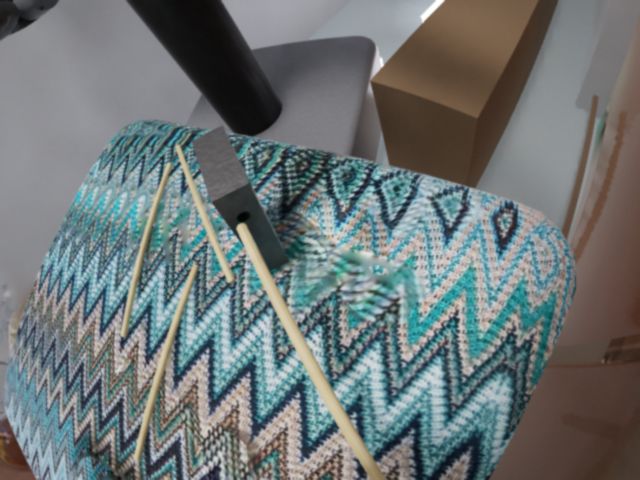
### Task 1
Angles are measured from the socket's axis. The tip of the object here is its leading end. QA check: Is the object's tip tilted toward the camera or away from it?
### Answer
The tip is tilted 9.7° toward the camera.
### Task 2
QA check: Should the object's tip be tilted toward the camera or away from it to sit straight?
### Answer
The tip should be tilted 9.7° away from the camera.
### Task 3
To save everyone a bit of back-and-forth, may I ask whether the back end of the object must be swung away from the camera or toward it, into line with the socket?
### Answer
Toward
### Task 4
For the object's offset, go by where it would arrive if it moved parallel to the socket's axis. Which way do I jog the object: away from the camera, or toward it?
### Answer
away
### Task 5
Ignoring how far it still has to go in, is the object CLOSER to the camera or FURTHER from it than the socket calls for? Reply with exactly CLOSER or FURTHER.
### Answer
CLOSER
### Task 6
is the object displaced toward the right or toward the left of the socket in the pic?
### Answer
toward the left
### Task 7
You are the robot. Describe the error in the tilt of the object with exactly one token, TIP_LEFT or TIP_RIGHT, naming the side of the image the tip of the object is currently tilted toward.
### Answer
TIP_LEFT
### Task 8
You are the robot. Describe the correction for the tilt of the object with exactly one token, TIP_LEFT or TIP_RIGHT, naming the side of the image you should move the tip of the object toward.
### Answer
TIP_RIGHT
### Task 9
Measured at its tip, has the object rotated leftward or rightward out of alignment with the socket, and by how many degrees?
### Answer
Leftward, 2.4°
